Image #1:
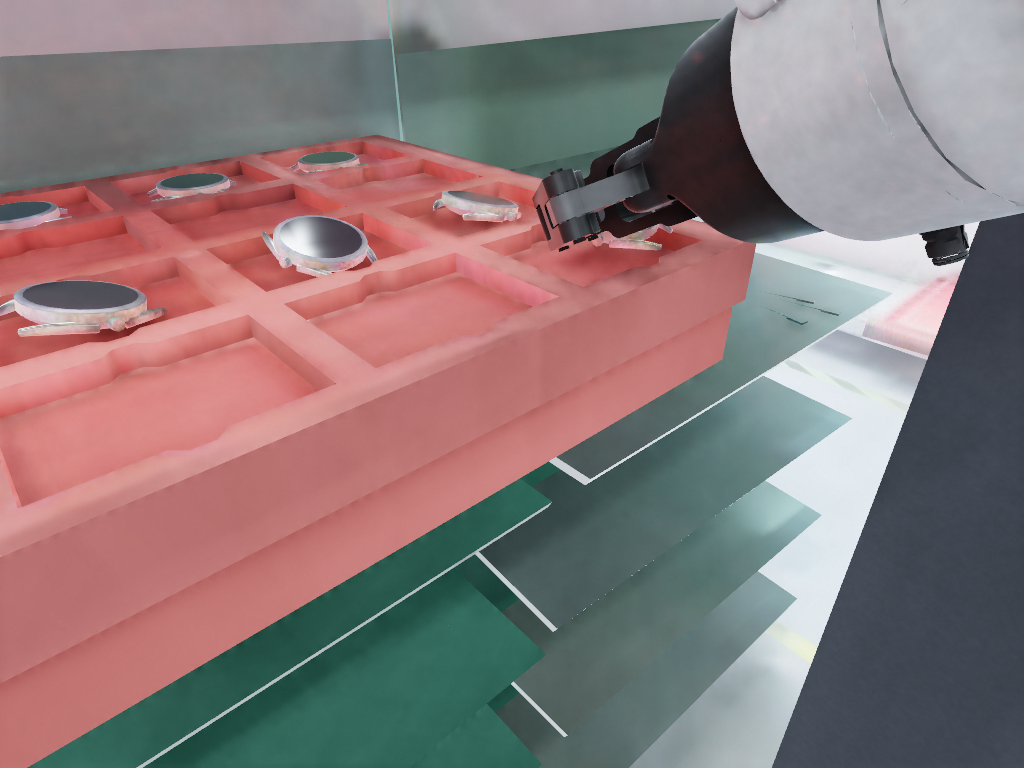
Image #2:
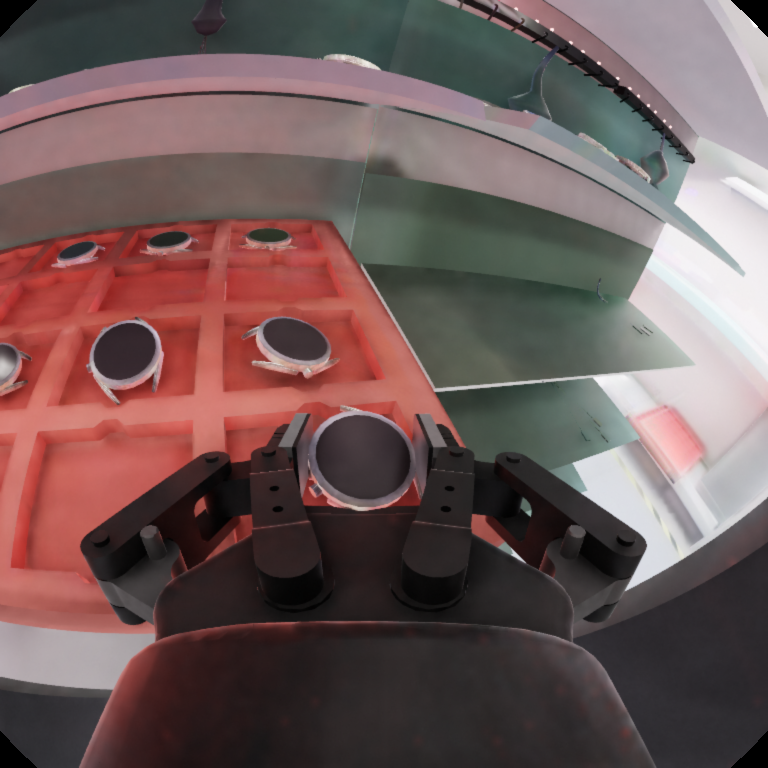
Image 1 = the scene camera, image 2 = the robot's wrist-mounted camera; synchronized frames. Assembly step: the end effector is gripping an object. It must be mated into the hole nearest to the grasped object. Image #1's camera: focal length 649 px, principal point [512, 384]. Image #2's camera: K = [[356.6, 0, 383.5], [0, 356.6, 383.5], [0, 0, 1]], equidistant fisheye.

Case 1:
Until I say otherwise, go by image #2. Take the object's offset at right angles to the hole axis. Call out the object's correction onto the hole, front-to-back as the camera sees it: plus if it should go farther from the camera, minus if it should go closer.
-3.3 mm

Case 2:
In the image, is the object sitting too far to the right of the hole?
Yes

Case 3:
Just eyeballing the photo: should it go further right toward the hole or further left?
It should go further left.

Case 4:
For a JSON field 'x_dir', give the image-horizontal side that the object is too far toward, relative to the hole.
right

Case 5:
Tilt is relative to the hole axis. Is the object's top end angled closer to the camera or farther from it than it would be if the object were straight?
It's angled closer to the camera.

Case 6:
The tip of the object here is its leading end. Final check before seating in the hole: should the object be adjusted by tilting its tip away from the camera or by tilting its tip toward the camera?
It should be adjusted by tilting its tip 6° toward the camera.
